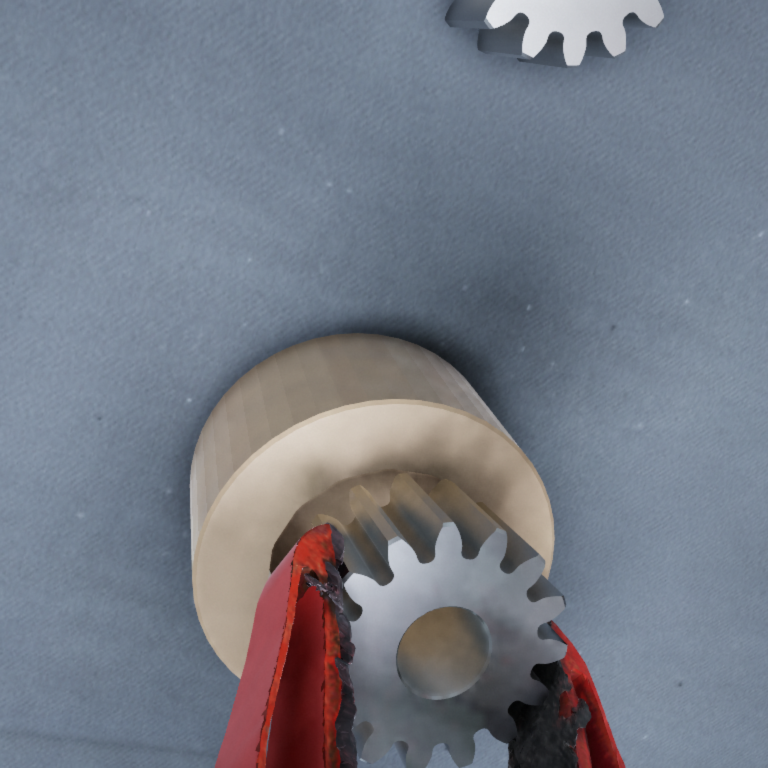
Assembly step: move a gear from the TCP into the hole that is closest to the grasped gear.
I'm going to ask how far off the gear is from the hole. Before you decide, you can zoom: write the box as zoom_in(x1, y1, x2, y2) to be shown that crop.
zoom_in(230, 348, 650, 768)
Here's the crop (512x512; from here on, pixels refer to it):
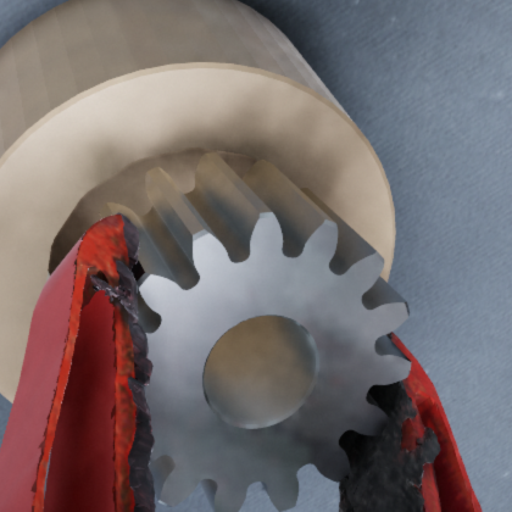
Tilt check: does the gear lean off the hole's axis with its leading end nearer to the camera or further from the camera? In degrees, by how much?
further, 8°
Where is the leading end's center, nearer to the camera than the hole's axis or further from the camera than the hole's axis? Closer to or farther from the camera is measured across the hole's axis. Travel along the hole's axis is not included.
nearer
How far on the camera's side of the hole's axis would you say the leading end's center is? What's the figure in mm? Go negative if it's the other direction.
2.9
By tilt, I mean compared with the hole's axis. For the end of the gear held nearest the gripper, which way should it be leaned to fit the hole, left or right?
left
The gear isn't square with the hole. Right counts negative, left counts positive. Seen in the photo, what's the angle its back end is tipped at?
-6°
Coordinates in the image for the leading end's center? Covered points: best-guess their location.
(206, 288)
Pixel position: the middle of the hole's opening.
(184, 271)
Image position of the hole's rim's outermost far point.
(222, 372)
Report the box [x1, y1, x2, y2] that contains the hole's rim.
[46, 147, 314, 382]
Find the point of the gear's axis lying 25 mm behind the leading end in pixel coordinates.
(260, 370)
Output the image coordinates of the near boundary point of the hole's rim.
(141, 158)
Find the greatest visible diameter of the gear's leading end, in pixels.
286 px
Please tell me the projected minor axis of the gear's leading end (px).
250 px
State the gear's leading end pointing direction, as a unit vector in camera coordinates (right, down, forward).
[-0.26, -0.21, 0.94]
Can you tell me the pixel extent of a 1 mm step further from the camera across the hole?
5.2
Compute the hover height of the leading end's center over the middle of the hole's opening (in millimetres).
10.0 mm
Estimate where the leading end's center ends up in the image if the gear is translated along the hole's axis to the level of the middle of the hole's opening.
(192, 251)
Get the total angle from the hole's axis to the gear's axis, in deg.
10°
